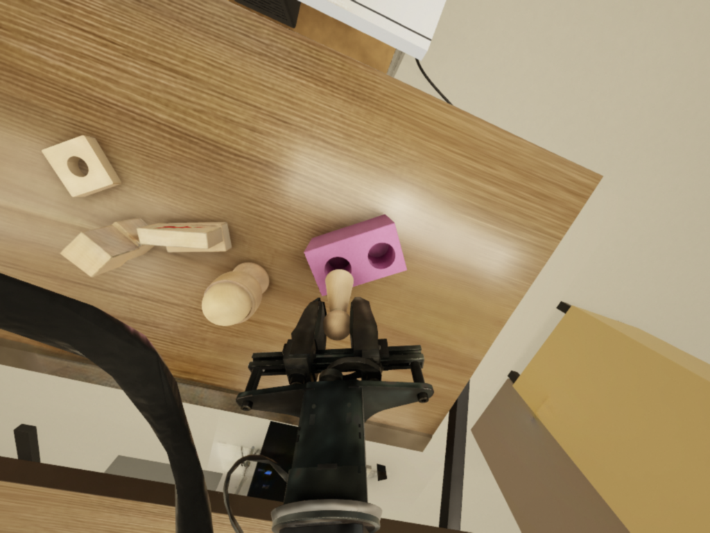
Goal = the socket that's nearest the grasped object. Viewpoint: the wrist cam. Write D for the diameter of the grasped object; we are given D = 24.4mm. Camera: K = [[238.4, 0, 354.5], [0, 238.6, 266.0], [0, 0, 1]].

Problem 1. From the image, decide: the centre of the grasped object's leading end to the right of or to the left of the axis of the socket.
right
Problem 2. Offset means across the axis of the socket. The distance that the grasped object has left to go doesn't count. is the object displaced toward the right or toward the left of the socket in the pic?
toward the right
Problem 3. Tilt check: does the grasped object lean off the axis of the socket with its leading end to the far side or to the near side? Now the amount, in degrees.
14° to the near side
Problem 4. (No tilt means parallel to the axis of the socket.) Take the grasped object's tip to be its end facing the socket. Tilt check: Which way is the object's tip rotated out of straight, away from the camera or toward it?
The tip is rotated 14° toward the camera.
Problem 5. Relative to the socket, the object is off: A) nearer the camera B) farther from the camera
B
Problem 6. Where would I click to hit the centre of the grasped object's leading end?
(339, 280)
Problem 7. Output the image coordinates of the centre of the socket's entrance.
(338, 269)
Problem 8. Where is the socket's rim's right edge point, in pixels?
(351, 270)
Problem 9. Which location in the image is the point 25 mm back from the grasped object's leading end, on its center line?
(338, 300)
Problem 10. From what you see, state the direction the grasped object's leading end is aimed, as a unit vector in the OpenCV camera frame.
[-0.03, -0.56, 0.83]
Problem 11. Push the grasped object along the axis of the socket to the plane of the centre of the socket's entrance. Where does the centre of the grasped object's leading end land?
(340, 273)
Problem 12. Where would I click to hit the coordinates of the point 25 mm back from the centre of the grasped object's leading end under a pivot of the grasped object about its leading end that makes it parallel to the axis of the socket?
(338, 293)
